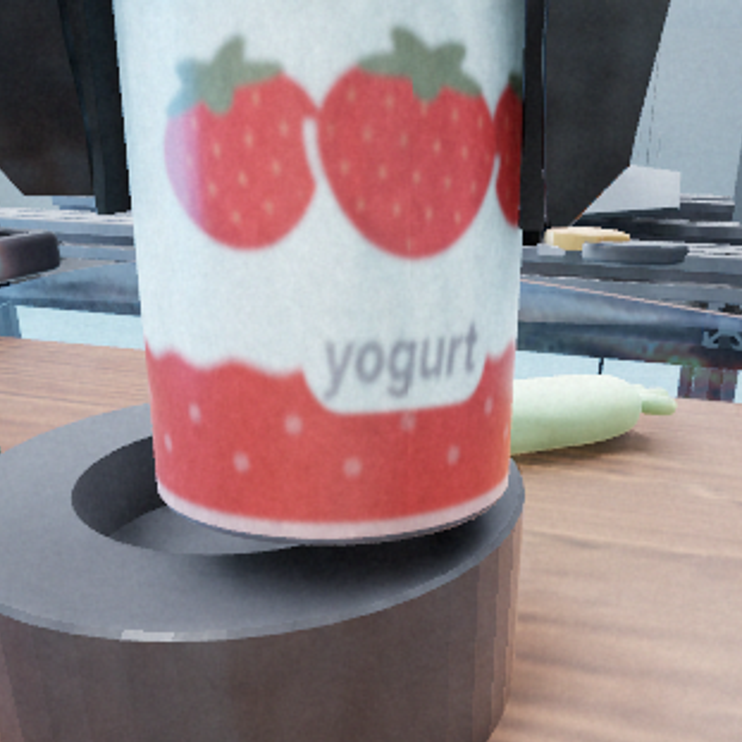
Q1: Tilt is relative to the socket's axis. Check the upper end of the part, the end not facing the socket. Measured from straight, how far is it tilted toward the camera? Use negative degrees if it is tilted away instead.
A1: -5°

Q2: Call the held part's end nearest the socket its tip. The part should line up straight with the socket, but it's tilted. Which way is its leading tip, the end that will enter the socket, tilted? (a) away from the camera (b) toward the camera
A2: b

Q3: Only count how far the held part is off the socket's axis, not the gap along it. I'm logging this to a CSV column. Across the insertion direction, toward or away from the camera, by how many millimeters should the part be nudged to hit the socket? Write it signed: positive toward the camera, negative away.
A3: -13.8

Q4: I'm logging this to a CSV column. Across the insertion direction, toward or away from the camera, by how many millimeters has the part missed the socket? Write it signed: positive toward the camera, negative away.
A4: 13.8

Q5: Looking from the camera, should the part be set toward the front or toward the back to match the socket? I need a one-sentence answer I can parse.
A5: It should be set toward the back.

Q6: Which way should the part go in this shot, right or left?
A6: It should go left.

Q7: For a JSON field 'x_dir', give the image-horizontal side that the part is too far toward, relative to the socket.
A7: right

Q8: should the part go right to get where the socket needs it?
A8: no
